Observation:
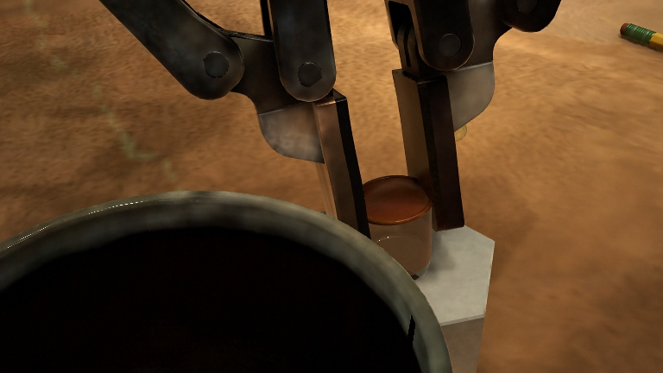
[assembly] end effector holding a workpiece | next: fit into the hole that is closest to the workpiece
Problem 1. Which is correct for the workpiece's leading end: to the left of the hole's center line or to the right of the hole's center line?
right
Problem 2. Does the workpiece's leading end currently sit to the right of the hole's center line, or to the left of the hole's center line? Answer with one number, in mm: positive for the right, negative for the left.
+1.1
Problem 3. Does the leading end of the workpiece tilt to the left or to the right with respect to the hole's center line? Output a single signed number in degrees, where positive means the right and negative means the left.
+6
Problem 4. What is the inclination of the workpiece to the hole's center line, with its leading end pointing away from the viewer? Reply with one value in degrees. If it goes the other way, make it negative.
-1
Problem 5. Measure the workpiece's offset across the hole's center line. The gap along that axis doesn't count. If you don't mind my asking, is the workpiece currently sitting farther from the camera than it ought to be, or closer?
closer
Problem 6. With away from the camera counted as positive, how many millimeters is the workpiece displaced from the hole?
-2.0 mm
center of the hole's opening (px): (391, 258)
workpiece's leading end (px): (396, 257)
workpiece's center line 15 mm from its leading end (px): (392, 209)
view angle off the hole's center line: 50 degrees
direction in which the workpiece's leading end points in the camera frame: [0.11, 0.83, 0.55]
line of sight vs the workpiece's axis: 51 degrees
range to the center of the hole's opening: 18.6 cm
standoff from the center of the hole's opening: 2.3 mm
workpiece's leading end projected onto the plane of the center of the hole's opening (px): (395, 263)
